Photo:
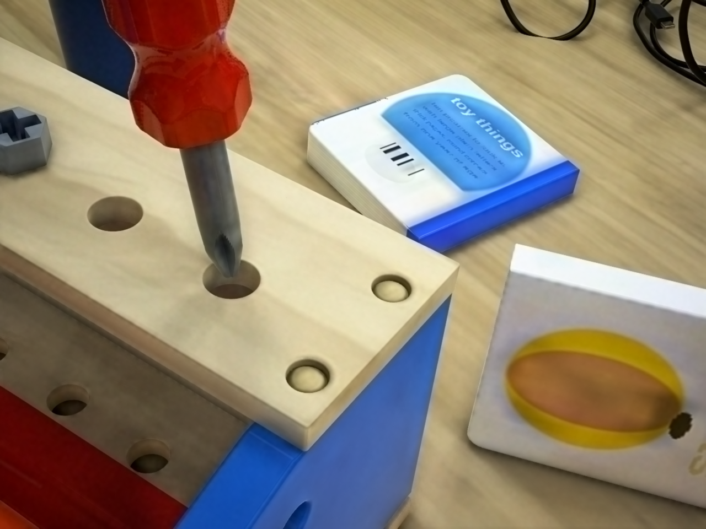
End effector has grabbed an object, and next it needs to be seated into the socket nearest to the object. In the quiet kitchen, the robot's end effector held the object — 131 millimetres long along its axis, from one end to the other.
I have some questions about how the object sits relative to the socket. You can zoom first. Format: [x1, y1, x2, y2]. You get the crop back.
[150, 180, 300, 330]
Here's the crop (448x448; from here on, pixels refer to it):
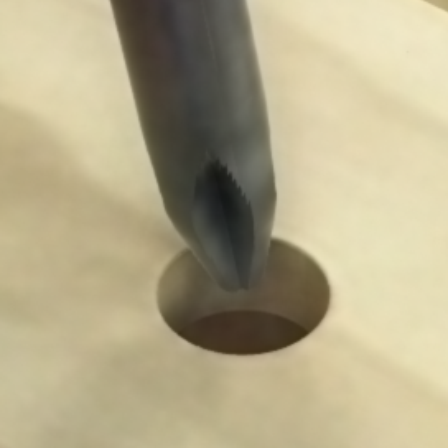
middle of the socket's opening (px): (243, 292)
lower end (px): (239, 276)
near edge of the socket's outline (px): (243, 353)
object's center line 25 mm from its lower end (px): (193, 67)
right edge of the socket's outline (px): (329, 292)
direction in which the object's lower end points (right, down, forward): [0.06, 0.67, 0.74]
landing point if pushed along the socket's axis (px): (239, 296)
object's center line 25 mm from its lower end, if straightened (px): (239, 48)
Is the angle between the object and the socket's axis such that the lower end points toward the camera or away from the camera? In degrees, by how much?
away, 5°
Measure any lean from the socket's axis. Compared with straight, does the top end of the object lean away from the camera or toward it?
toward
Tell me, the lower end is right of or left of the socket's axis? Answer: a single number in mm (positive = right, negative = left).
-0.3
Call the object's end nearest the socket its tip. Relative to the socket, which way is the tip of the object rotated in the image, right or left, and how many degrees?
Right, 8 degrees
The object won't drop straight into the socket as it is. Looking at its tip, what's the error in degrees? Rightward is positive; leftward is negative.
+8°
